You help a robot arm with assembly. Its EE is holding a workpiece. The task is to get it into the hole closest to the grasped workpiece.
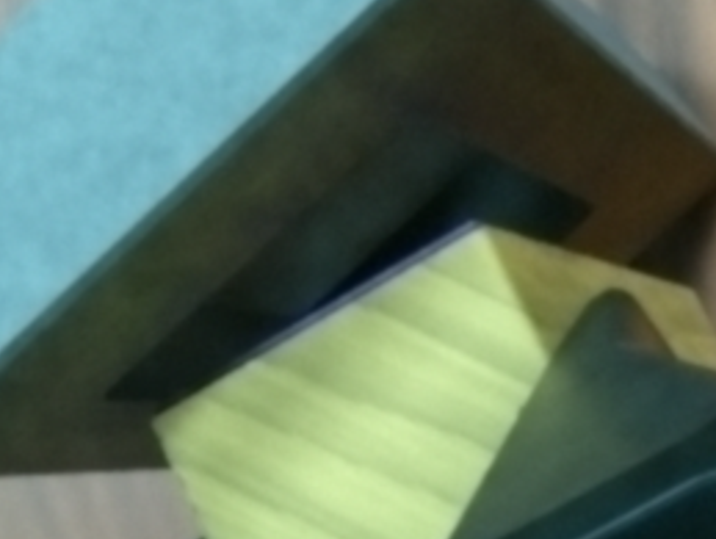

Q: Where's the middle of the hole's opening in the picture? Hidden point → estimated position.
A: (389, 288)

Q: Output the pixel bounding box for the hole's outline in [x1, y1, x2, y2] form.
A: [97, 111, 599, 409]

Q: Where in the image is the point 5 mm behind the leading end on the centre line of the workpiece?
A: (480, 385)

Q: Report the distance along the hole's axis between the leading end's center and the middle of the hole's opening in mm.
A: 7.5 mm

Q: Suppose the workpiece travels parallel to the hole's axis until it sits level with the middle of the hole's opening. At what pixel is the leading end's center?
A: (405, 276)

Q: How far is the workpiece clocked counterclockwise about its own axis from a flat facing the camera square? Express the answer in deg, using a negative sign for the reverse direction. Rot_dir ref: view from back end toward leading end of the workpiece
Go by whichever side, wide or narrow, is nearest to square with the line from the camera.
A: +17

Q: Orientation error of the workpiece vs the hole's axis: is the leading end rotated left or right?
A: Right

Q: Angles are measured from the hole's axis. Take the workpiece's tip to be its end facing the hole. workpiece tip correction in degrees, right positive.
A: -13

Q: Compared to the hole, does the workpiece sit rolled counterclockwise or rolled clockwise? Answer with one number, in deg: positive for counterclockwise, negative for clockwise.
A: +3

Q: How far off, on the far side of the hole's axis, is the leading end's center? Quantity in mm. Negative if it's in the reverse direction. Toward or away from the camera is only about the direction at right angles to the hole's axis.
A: +0.4

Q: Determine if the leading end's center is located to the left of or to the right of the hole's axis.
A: Right

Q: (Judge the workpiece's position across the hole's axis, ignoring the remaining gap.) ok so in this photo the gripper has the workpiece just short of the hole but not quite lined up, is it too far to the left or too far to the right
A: too far to the right
